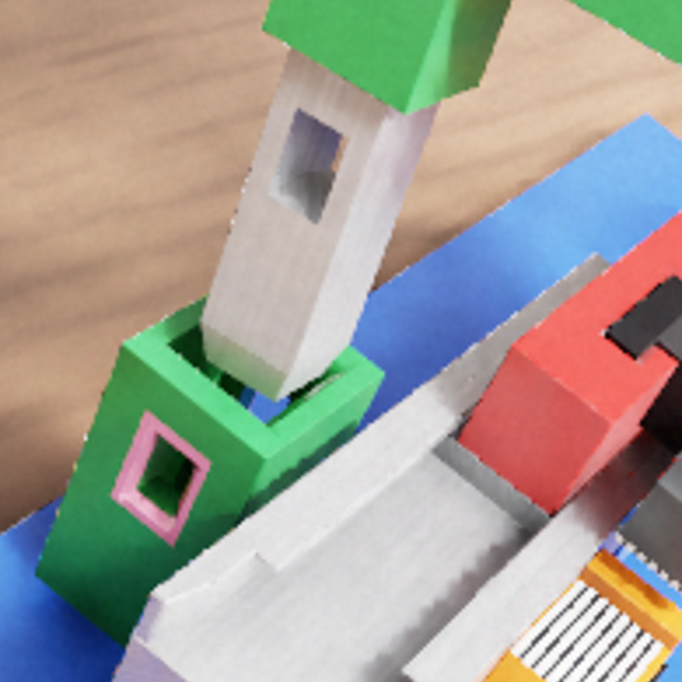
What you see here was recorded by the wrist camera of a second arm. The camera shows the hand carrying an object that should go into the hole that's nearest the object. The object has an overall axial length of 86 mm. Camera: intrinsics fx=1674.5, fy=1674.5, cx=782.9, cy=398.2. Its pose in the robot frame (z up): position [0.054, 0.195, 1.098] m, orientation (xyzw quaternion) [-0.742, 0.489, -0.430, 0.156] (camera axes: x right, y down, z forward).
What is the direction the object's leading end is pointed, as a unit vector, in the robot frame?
[-0.17, -0.09, -0.98]
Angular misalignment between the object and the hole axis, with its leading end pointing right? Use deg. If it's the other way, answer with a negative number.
+4
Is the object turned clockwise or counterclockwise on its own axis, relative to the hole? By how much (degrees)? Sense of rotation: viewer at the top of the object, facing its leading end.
1° counterclockwise
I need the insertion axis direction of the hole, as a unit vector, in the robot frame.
[0.00, 0.00, -1.00]
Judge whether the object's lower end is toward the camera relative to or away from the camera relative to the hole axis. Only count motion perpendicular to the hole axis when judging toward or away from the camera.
toward
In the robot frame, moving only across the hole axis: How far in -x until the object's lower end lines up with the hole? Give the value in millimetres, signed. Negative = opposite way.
-3.2
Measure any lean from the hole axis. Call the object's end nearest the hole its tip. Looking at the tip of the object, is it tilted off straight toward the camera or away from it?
Toward
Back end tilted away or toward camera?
away
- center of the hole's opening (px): (259, 358)
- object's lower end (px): (263, 368)
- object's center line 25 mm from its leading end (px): (320, 208)
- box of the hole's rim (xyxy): [170, 296, 344, 424]
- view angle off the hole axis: 47°
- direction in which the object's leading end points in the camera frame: [-0.42, 0.79, 0.45]
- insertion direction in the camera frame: [-0.49, 0.65, 0.58]
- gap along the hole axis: 1.8 mm
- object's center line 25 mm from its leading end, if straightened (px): (326, 232)
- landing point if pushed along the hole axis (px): (259, 377)
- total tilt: 11°
